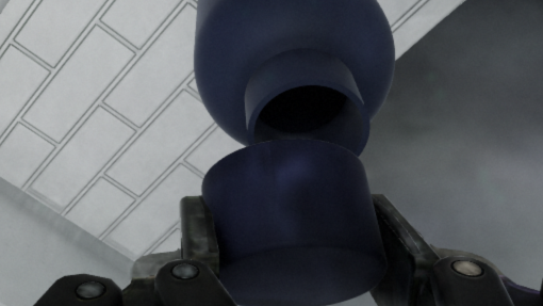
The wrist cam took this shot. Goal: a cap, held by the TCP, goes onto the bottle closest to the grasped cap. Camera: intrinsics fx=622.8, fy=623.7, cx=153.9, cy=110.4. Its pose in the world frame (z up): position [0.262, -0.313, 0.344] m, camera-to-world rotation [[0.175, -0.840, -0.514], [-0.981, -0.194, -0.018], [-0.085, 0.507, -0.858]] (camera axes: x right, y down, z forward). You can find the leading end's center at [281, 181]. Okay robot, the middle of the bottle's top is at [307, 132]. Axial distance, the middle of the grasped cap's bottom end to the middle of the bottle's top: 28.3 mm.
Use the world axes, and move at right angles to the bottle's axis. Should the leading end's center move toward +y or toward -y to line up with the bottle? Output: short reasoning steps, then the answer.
Move to the right ≈ 9.7 mm, along [0.43, -0.90, 0.00]
Move away from the viewer ≈ 4.9 mm, along [-0.90, -0.43, 0.00]
y: 9.7 × -0.9 + 4.9 × -0.43 = -10.8 mm
=> -y

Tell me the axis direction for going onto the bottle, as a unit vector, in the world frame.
[0.00, 0.00, -1.00]

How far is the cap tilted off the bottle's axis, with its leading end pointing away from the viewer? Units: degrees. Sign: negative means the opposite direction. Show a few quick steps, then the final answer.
Leading end at [281, 181]
20 mm back along its center line: [291, 252]
If it were straight, that would be at [289, 232]
The difference has a component of 25.1 px away from the viewer
At about 3.15 px/mm, that's 25.1 / 3.15 = 8.0 mm
Its tail end leans asin(8.0 / 20) = 24° that way, so its leading end points toward the viewer
=> -24

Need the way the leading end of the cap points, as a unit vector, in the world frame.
[0.37, 0.15, -0.92]

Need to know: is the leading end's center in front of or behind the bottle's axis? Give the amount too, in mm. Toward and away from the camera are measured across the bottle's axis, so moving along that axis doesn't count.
In front, 4.9 mm

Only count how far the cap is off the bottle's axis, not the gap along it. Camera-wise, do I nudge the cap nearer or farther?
farther
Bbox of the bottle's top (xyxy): [247, 80, 369, 180]
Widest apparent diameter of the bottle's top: 123 px
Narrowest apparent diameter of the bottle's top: 100 px
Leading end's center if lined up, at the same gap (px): [321, 190]
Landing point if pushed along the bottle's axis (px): [273, 124]
